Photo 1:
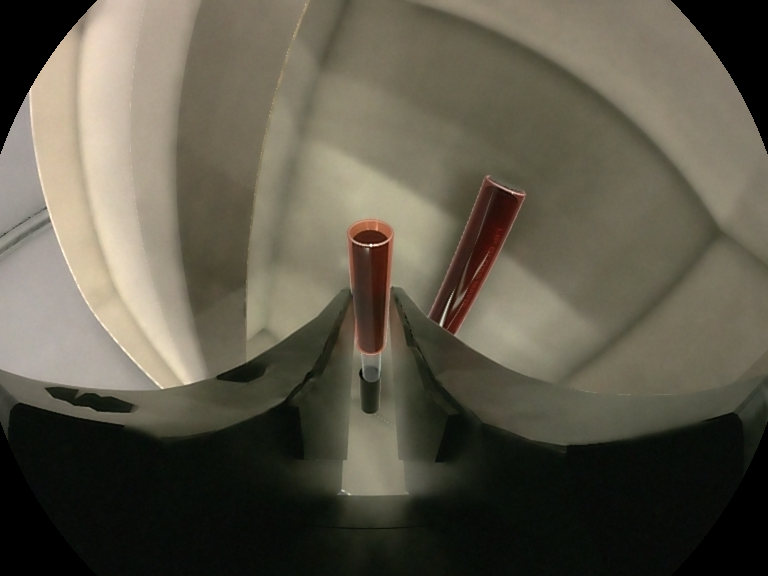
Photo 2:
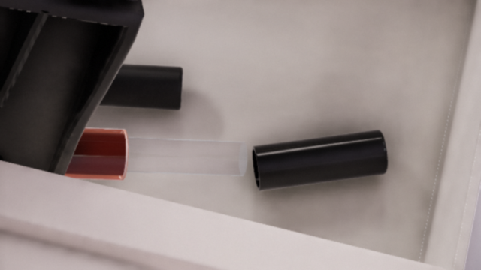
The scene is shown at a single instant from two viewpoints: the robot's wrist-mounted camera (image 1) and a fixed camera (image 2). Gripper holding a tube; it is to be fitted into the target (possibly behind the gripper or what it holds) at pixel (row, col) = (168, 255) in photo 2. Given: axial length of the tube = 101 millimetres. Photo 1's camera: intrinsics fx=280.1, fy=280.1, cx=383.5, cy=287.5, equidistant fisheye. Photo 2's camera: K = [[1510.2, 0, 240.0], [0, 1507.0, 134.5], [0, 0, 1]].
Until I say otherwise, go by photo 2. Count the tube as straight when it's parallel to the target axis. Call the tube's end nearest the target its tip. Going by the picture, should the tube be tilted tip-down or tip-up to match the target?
tip-up
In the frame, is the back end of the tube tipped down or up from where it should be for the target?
up
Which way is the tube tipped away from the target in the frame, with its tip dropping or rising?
dropping
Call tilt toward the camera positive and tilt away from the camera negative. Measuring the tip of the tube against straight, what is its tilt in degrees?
-9.1°
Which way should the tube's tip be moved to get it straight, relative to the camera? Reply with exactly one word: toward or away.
toward
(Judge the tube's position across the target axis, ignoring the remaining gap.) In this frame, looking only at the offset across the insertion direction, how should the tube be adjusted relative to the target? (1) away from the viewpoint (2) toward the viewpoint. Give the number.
1
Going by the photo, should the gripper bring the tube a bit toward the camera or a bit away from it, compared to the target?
A bit away from the camera, 2 mm.
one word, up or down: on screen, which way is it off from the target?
up
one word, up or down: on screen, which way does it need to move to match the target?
down
